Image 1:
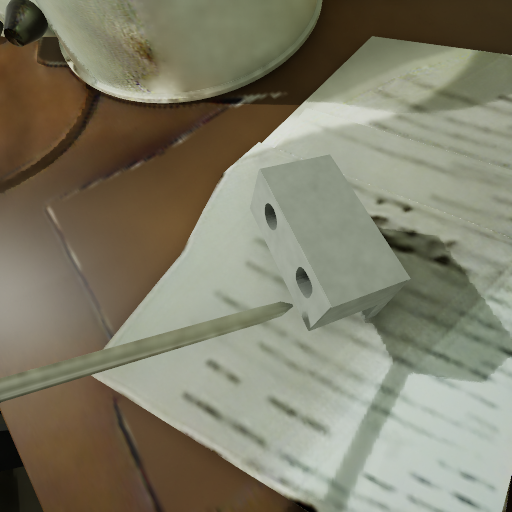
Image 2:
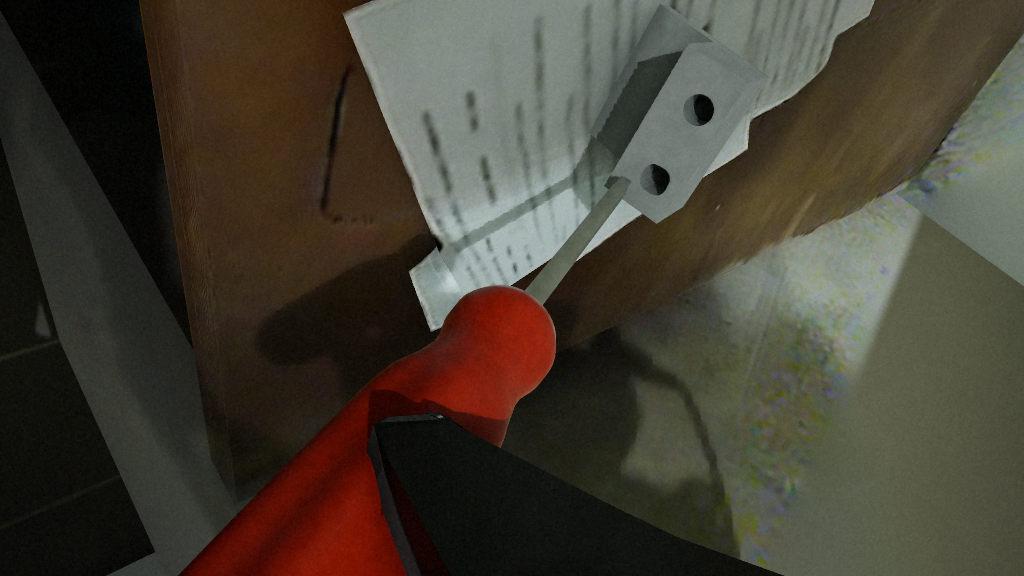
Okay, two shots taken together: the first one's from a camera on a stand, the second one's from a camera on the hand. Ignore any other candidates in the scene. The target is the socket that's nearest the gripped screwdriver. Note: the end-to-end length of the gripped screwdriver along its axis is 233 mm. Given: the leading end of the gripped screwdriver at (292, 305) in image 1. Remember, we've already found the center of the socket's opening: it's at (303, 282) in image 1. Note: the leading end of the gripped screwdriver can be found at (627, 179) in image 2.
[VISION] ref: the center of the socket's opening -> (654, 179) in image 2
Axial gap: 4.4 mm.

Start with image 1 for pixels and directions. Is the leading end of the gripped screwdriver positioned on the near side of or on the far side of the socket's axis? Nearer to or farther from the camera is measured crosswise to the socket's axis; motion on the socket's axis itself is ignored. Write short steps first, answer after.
Image 1: leading end at (292, 305), socket at (303, 282)
Image 2: leading end at (627, 179), socket at (654, 179)
Let g be the gap along the axis, d the offset away from image 1's camera, and s the offset downward in image 1
s ≈ 6.4 mm
In image 1 it looks 6.6 mm out along the axis: 0.91 g + 0.41 d - 0.01 s = 6.6
In image 2 it looks -4.6 mm across the axis (down is positive): -0.97 d + 0.25 s = -4.6
Solving: g = 4.4 mm, d = 6.4 mm
=> far side

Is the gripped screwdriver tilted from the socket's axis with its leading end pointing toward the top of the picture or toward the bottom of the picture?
down

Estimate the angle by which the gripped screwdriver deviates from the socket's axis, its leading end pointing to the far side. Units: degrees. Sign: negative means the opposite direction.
11
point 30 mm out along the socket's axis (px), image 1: (223, 309)
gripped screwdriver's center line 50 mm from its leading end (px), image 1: (154, 345)
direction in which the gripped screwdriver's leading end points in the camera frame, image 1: [0.86, -0.17, 0.47]
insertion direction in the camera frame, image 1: [0.91, -0.26, 0.31]
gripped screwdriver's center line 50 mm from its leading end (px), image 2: (592, 223)
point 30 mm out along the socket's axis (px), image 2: (623, 195)
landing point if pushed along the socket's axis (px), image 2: (631, 177)
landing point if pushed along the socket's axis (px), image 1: (303, 301)

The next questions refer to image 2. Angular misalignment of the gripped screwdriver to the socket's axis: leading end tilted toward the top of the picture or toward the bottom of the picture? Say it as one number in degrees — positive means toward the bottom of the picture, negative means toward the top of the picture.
-9

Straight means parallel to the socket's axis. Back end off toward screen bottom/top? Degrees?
Toward screen bottom, 9°
